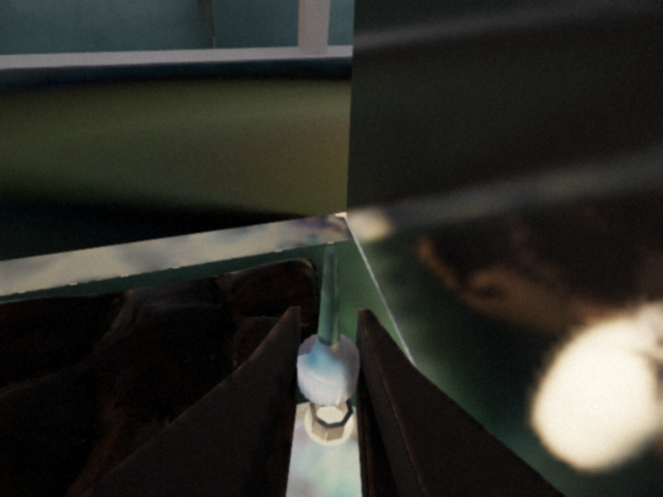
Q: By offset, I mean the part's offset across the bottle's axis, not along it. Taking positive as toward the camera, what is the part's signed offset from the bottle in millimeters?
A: -1.5 mm
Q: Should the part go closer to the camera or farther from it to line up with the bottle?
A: Closer
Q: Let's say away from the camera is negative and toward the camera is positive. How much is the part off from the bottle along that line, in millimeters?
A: -1.5 mm
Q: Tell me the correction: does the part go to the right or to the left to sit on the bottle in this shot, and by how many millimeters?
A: To the right, 2.1 millimeters
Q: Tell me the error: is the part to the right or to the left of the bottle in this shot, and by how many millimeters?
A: To the left, 2.1 millimeters
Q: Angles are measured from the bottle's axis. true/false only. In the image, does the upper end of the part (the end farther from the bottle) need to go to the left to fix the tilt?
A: false
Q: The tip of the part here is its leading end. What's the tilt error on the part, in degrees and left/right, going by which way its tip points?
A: 3° right
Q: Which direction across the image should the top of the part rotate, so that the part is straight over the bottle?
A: Right
